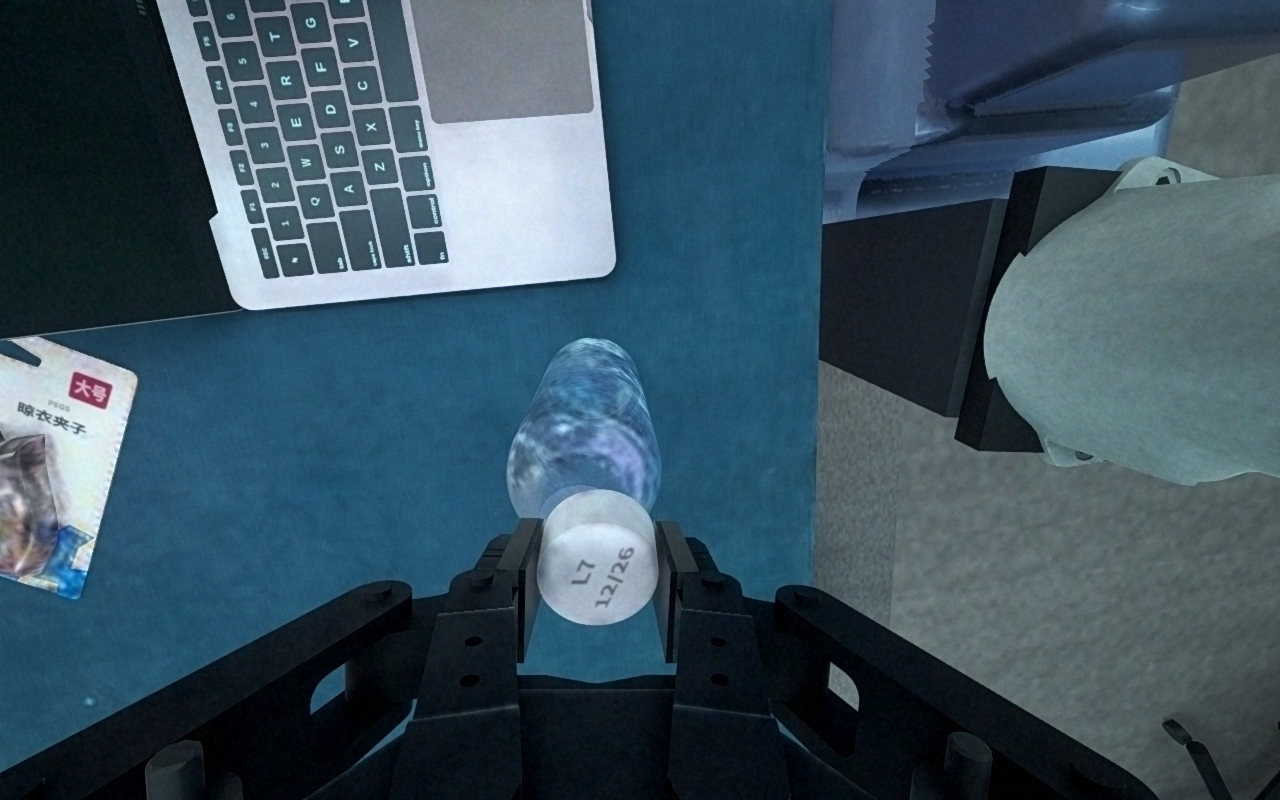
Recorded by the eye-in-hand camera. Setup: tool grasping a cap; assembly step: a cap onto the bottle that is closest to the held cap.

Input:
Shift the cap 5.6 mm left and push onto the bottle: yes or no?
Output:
No. Tilt the cap's rear end 4 deg toward the camera, pivoting on its leading end. Then make that move, and push it straight on.
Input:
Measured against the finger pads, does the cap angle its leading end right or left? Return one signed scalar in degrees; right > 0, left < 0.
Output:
0
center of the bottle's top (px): (580, 524)
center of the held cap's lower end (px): (599, 538)
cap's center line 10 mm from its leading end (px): (598, 559)
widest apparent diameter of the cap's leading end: 112 px
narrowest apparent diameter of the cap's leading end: 95 px
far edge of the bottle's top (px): (579, 563)
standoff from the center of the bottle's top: 8.1 mm
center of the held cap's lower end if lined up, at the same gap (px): (579, 538)
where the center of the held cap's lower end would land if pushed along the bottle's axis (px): (599, 524)
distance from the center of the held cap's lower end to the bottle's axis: 5.6 mm
